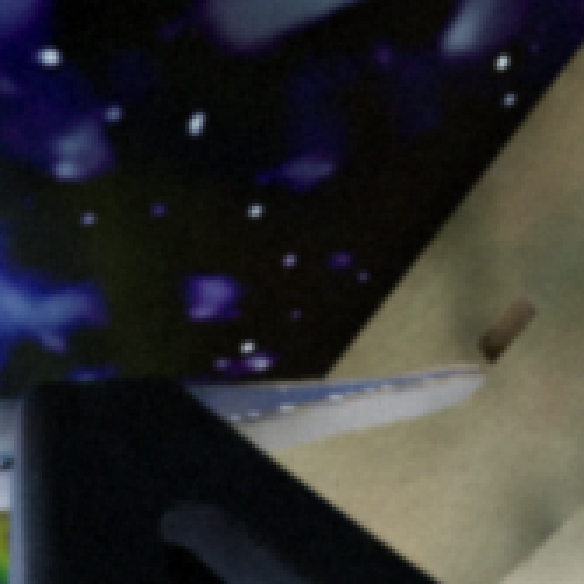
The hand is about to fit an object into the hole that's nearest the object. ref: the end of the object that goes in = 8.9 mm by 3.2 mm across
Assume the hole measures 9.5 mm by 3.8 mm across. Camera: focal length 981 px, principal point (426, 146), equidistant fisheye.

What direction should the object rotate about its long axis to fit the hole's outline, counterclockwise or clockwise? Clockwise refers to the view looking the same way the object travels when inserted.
counterclockwise
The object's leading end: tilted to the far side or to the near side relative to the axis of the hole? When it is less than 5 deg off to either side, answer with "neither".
neither
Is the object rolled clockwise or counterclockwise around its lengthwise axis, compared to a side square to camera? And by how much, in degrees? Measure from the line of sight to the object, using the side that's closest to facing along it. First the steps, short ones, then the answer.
Across its leading end, its midline runs from (464, 376) to (473, 392)
Square to the camera, that would run from (467, 375) to (470, 393)
So it's rolled about 25° counterclockwise
Answer: 25 deg counterclockwise
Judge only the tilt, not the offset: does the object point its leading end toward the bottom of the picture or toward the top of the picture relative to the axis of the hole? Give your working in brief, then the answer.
Leading end at (468, 384)
30 mm back along its center line: (279, 418)
If it were straight, that would be at (277, 371)
The difference has a component of 46.2 px toward the bottom of the picture
At about 9.79 px/mm, that's 46.2 / 9.79 = 4.7 mm
Its back end leans asin(4.7 / 30) = 9° that way, so its leading end points toward the top of the picture
Answer: up
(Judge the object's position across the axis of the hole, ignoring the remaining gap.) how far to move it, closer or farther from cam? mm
closer, 3.1 mm
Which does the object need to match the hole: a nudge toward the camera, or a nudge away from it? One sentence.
It needs a nudge toward the camera.
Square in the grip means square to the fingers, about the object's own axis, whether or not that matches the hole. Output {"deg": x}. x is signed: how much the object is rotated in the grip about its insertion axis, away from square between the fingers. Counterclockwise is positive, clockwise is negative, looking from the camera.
{"deg": -6}
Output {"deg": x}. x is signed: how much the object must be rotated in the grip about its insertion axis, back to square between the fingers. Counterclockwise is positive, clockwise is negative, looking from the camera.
{"deg": 6}
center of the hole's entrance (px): (506, 329)
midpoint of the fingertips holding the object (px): (89, 427)
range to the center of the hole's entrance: 12.1 cm
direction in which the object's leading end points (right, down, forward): [0.67, 0.06, 0.74]
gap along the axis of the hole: 2.5 mm
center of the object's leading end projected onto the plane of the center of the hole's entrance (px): (481, 385)
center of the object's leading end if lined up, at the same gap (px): (493, 327)
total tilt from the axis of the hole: 9 deg
